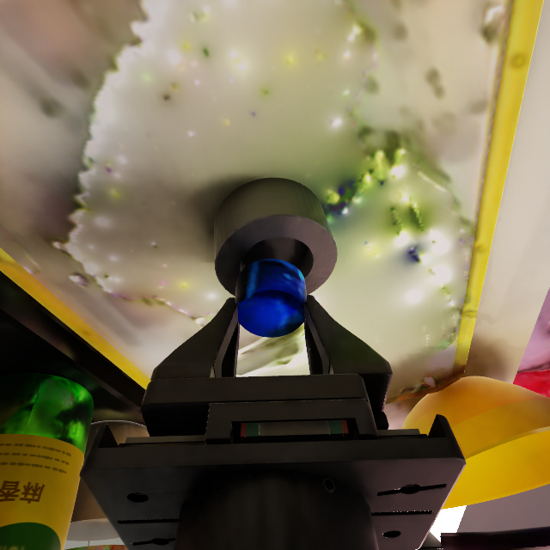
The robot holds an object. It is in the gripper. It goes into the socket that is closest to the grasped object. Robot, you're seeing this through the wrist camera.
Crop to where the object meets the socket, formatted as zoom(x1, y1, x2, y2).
zoom(190, 190, 350, 350)
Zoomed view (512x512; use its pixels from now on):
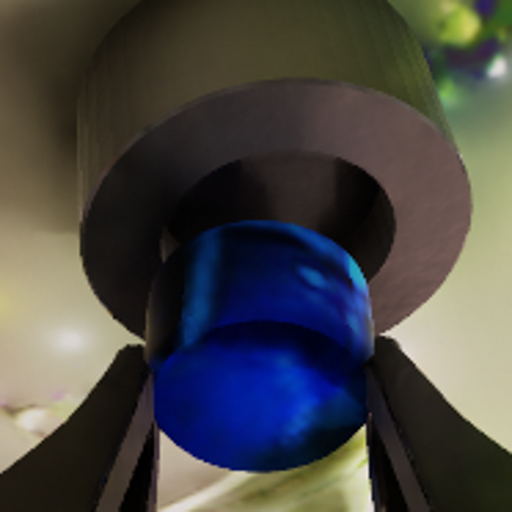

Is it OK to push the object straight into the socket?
Not yet. Swing the object's tail end 5° right and 7° farther from the camera, pivoting on its leading end. Shift the object 5.2 mm right and 8.9 mm closer to the camera. Then slide it straight in.

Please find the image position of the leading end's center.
(259, 308)

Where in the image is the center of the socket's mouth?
(279, 242)

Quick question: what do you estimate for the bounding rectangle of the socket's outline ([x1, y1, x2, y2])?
[160, 150, 394, 321]

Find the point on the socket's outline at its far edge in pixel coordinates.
(291, 320)

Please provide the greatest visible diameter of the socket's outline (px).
236 px

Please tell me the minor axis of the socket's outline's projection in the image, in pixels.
168 px

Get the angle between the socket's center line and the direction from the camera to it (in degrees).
45°

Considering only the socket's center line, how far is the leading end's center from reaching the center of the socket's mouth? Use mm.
5.7 mm

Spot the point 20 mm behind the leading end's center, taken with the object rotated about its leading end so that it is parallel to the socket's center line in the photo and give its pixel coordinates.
(274, 401)

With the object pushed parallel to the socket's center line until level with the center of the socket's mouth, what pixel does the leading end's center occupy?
(255, 284)

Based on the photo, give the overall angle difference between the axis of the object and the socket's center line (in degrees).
8°
